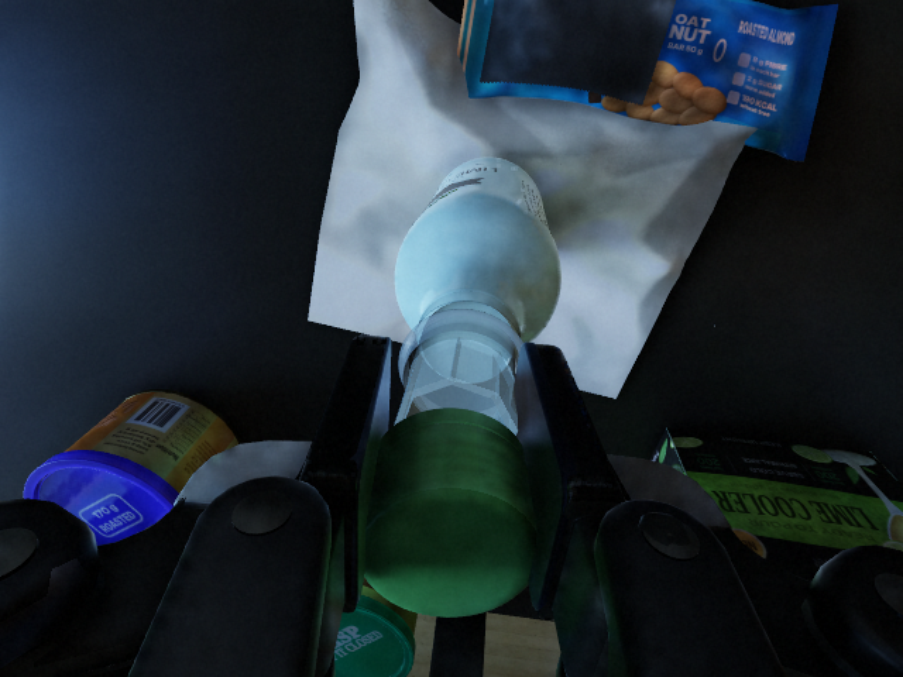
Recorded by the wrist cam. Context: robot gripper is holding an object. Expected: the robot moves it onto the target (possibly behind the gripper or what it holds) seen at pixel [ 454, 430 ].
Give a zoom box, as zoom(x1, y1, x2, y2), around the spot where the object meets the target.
zoom(340, 310, 630, 600)
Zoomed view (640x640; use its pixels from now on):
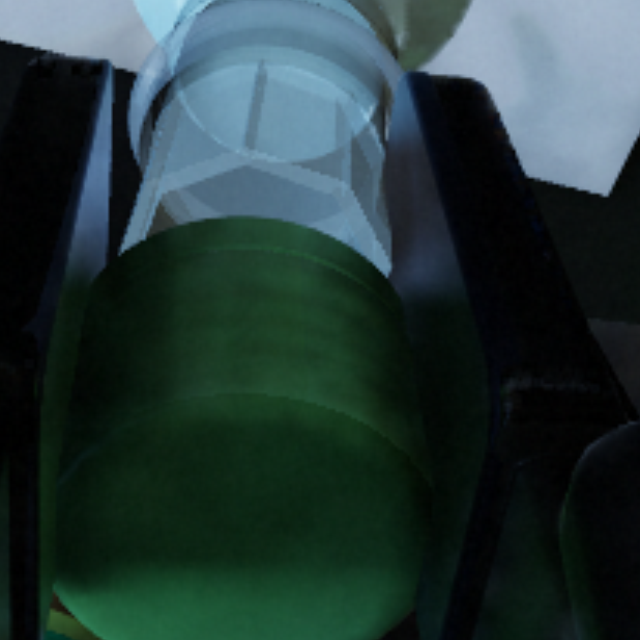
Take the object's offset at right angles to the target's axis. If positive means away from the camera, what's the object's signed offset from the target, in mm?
+5.7 mm
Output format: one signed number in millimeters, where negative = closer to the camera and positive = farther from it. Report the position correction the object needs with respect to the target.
-5.7
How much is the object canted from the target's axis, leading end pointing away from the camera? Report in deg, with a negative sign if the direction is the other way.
1
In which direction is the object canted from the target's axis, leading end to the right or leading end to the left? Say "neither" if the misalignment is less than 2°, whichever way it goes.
left
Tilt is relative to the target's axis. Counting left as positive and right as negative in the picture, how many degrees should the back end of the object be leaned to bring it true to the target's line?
6°
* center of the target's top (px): x=251, y=265
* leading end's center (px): x=241, y=358
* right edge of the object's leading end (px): x=411, y=374
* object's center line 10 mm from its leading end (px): x=240, y=462
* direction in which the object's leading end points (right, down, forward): [0.00, -0.45, 0.89]
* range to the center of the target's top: 8.4 cm
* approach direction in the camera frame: [0.10, -0.46, 0.88]
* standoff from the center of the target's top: 3.8 mm
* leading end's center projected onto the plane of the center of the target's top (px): x=246, y=324
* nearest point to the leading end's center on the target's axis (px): x=246, y=298
